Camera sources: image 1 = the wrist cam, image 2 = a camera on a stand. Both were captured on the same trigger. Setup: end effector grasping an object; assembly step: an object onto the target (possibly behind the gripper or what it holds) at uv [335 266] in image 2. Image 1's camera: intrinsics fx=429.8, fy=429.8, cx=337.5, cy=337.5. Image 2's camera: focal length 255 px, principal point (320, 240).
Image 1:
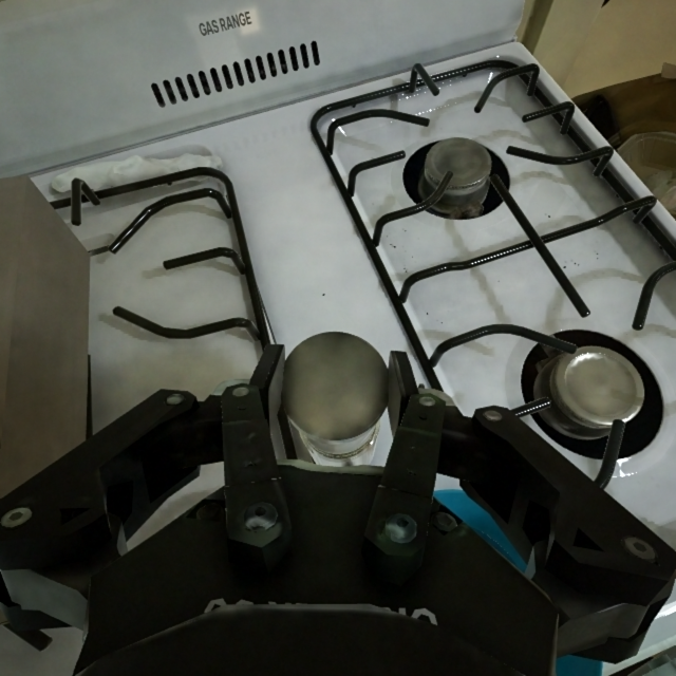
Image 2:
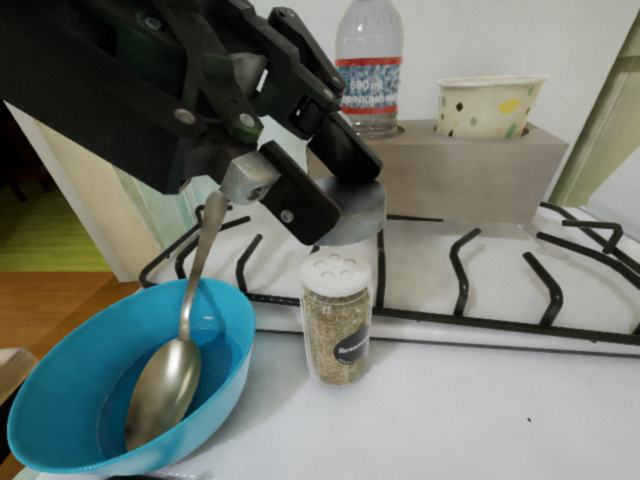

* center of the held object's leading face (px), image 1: (334, 391)
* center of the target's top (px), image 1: (337, 412)
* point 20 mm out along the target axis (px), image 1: (335, 400)
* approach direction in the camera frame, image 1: [0.04, 0.41, 0.91]
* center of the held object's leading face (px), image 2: (338, 219)
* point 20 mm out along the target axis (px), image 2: (335, 235)
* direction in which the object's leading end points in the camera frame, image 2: [0.13, 0.81, 0.57]
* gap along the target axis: 29.3 mm
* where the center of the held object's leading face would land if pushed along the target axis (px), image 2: (338, 266)
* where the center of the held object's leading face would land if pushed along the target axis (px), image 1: (337, 408)
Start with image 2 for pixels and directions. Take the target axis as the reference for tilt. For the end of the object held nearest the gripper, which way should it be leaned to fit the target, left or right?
right
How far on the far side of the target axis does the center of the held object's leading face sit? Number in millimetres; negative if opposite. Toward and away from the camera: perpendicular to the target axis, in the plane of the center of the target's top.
-0.3
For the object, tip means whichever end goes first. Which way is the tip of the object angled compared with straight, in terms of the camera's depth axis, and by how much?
Away from the camera, 3°
